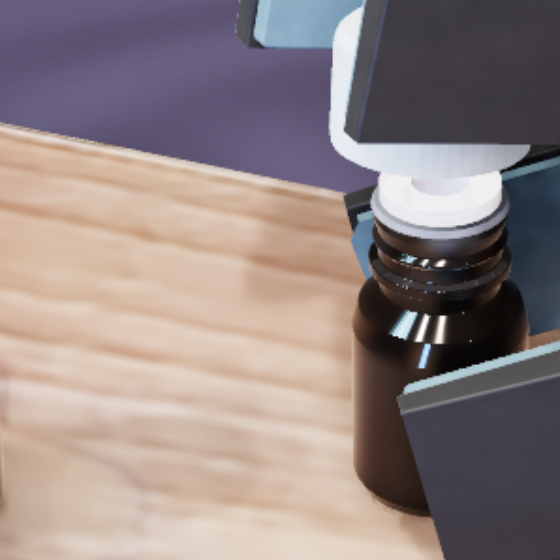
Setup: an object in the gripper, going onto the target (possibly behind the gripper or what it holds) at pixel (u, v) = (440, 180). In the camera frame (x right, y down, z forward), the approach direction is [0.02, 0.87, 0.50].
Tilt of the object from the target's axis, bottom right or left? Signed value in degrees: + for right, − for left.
-2
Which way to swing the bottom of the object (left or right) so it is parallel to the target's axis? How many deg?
right, 2°
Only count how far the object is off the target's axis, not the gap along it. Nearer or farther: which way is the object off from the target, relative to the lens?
Nearer
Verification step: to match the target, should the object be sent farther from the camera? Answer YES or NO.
YES
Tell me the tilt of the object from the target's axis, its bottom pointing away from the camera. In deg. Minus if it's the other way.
-7
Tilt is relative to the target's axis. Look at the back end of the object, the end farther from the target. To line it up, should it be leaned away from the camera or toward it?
Toward it
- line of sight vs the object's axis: 67°
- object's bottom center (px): [430, 138]
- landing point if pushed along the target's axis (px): [430, 193]
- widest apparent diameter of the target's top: 125 px
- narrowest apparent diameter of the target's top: 63 px
